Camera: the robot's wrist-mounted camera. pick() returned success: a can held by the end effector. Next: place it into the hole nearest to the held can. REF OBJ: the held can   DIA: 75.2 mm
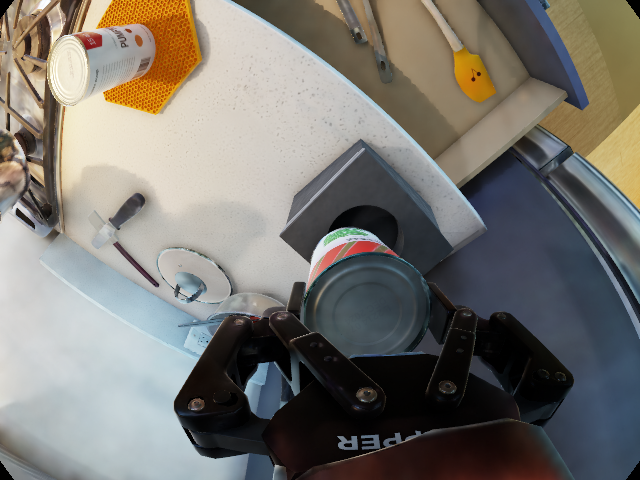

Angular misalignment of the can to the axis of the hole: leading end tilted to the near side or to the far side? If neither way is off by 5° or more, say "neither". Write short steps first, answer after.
Leading end at (349, 266)
50 mm back along its center line: (356, 282)
If it were straight, that would be at (351, 294)
The difference has a component of 9.9 px to the near side
At about 1.09 px/mm, that's 9.9 / 1.09 = 9.1 mm
Its tail end leans asin(9.1 / 50) = 10° that way, so its leading end points to the far side
Answer: far side
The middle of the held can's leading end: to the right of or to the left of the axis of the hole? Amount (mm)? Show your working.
Leading end at (349, 266), hole at (365, 243)
Gap along the axis ≈ 25.8 mm
Pushed straight in, it lands at (349, 254)
Its miss has a component of 17.7 px left
Scale that way ≈ 0.97 px/mm
Offset = 17.7 / 0.97 = 18.2 mm
Answer: left, 18.2 mm
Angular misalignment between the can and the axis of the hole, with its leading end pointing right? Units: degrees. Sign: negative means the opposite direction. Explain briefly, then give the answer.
Leading end at (349, 266)
50 mm back along its center line: (356, 282)
If it were straight, that would be at (351, 294)
The difference has a component of 6.1 px right
At about 1.28 px/mm, that's 6.1 / 1.28 = 4.8 mm
Its tail end leans asin(4.8 / 50) = 6° that way, so its leading end points left
Answer: -6
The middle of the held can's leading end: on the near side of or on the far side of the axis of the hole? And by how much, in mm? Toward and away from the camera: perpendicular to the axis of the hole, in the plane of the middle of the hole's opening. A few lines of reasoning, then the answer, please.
Leading end at (349, 266), hole at (365, 243)
Gap along the axis ≈ 25.8 mm
Pushed straight in, it lands at (349, 254)
Its miss has a component of 9.1 px to the far side
Scale that way ≈ 0.89 px/mm
Offset = 9.1 / 0.89 = 10.2 mm
Answer: far side, 10.2 mm
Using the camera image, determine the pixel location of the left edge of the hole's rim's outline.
(326, 248)
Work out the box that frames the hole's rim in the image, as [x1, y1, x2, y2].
[326, 205, 403, 277]
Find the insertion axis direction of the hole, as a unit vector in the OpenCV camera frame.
[0.08, -0.36, 0.93]
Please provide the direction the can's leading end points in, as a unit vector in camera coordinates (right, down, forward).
[0.01, -0.17, 0.99]
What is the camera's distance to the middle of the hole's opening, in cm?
27.5 cm
